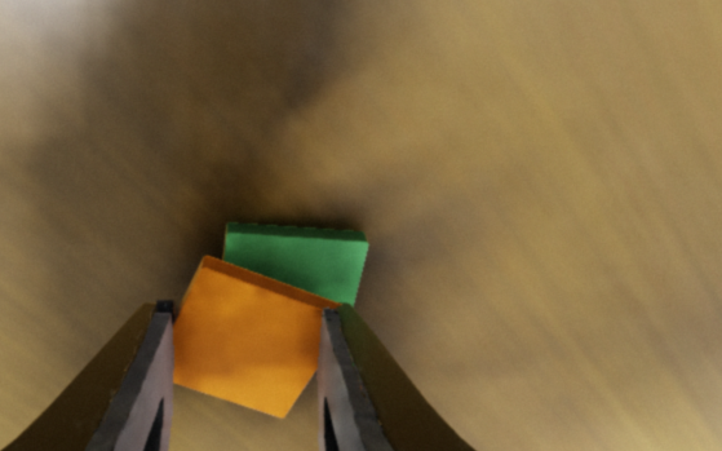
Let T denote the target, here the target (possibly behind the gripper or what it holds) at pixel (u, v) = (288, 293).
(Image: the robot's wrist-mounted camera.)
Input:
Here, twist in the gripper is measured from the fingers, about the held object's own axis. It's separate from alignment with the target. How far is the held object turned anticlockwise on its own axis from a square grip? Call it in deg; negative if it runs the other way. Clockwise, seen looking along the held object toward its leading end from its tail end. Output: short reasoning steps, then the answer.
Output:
Across its leading end, its midline runs from (177, 309) to (313, 356)
Square in the fingers, that would run from (172, 330) to (321, 335)
So it's rolled about 22° clockwise
Answer: -22
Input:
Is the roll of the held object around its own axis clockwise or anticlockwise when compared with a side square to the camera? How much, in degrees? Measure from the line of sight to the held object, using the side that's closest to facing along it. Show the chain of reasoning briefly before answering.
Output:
Across its leading end, its midline runs from (177, 309) to (313, 356)
Square to the camera, that would run from (172, 328) to (321, 337)
So it's rolled about 21° clockwise
Answer: clockwise, 21°
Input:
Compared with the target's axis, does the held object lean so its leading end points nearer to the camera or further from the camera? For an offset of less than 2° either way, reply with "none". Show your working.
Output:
If it were straight, the held object would be seen about 47° from end-on
It's seen about 46° from end-on
Its tail end leans 47 - 46 = 1° nearer to the camera, so its leading end points further from the camera
Answer: none
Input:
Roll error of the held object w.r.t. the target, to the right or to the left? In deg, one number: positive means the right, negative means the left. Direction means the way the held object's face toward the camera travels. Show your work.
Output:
Across its leading end, its midline runs from (177, 309) to (313, 356)
Matched to the target, that would run from (172, 324) to (320, 341)
So it's rolled about 17° to the right
Answer: 17
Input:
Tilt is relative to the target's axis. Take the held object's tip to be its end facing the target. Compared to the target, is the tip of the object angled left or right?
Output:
Right.
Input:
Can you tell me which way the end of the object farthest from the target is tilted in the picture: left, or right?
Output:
Left
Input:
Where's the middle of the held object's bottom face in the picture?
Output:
(246, 333)
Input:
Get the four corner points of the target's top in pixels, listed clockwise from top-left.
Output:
(226, 233), (370, 242), (344, 347), (213, 341)
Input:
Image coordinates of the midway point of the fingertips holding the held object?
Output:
(246, 334)
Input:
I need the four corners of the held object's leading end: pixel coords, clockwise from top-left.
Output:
(204, 253), (347, 305), (283, 402), (152, 359)
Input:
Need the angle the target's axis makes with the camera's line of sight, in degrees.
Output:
44°
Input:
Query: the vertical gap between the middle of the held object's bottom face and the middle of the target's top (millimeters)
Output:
8.1 mm
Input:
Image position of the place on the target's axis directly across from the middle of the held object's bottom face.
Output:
(293, 328)
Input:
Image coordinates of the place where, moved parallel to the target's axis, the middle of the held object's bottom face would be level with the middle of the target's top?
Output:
(245, 297)
